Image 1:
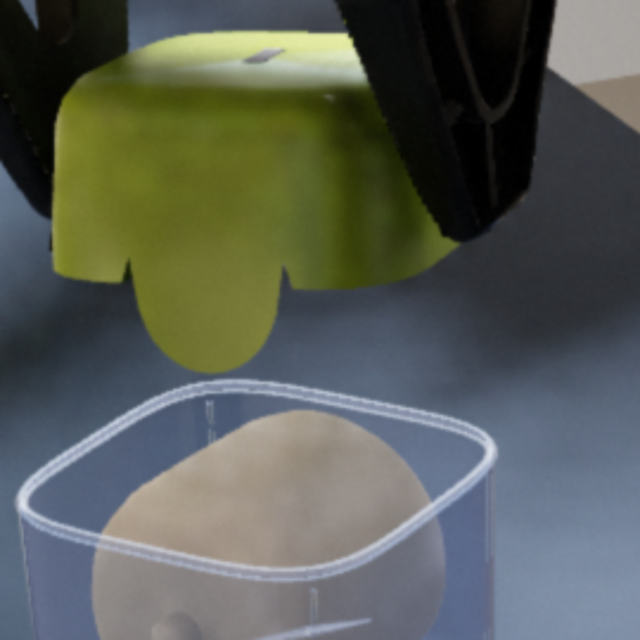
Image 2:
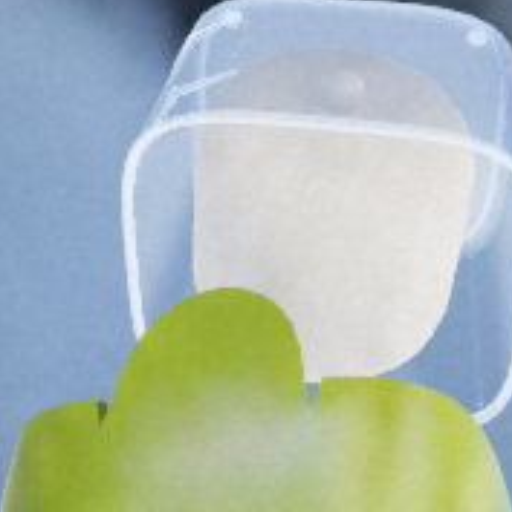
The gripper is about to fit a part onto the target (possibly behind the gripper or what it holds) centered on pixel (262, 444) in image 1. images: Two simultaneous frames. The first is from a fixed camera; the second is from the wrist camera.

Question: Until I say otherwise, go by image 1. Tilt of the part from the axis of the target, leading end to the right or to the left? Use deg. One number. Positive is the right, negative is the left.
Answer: -1
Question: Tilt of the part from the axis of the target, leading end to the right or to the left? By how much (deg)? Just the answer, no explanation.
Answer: Left, 1 degree
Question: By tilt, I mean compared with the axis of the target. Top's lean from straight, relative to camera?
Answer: 9° away from the camera.
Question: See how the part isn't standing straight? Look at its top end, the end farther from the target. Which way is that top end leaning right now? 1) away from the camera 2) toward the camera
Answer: 1
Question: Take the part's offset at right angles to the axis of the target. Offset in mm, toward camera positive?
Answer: -2 mm
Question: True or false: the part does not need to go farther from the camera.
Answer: True
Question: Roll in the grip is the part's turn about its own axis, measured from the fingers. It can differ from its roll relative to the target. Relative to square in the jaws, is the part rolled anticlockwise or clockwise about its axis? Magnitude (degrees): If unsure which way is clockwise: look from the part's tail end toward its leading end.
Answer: Anticlockwise, 15 degrees
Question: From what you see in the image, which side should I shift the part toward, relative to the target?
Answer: The left
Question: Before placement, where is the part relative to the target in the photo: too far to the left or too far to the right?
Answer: It's too far to the right.
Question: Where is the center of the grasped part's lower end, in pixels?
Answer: (272, 326)
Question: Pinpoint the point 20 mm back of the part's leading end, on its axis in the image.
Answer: (267, 151)
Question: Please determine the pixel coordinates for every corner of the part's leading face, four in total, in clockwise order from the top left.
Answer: (170, 371), (295, 283), (366, 285), (247, 375)
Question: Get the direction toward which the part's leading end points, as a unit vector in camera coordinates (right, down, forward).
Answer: [0.03, 0.98, 0.21]
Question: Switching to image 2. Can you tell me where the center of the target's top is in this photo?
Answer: (313, 309)
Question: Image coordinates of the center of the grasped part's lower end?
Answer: (289, 426)
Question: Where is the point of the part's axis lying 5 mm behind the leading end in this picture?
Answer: (286, 474)
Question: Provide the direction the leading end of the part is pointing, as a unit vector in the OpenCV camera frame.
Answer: [0.08, -0.61, 0.79]
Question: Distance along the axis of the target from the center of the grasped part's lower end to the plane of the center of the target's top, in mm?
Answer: 14 mm
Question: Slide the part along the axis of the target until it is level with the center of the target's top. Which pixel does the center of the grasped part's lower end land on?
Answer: (306, 323)
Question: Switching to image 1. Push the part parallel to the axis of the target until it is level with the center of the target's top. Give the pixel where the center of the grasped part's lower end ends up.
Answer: (279, 438)
